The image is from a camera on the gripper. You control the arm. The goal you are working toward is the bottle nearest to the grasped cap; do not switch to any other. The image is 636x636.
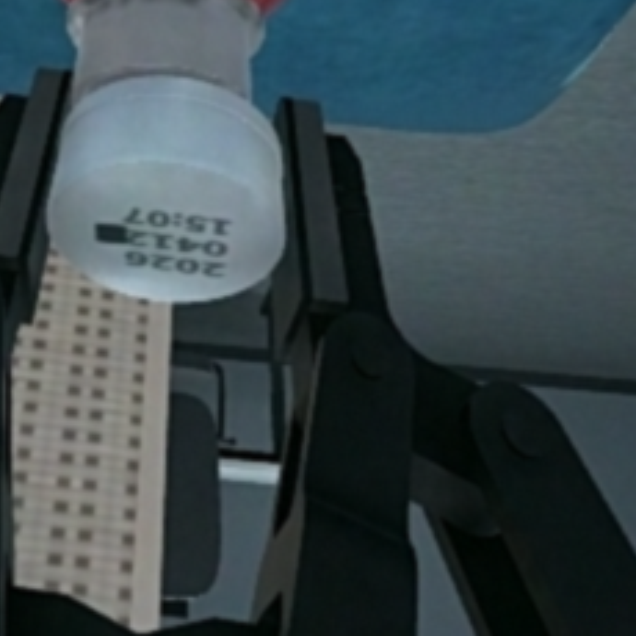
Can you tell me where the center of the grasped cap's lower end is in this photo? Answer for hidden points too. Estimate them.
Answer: [169, 152]
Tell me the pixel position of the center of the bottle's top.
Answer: [160, 110]
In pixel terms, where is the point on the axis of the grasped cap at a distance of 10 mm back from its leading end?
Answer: [166, 201]
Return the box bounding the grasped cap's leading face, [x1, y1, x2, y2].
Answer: [61, 74, 281, 218]
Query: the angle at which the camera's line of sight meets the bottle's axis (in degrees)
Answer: 65
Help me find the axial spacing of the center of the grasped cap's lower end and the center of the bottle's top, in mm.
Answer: 6.8
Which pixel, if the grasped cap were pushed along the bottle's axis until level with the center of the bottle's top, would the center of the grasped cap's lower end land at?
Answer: [171, 117]
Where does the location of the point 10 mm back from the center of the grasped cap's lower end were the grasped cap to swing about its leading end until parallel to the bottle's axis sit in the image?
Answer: [166, 209]
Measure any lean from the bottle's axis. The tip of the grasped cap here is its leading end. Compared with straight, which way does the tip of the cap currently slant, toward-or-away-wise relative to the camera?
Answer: Away from the camera
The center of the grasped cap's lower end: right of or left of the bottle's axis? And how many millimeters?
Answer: 2.1 mm right
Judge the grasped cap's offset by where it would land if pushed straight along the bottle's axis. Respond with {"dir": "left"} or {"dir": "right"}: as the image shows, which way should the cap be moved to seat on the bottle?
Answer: {"dir": "left"}
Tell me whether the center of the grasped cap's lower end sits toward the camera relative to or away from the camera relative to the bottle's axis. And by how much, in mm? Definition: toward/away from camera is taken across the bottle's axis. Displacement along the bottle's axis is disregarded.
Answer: 2.5 mm away
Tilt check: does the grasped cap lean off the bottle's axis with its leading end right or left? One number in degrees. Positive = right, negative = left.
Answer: 1
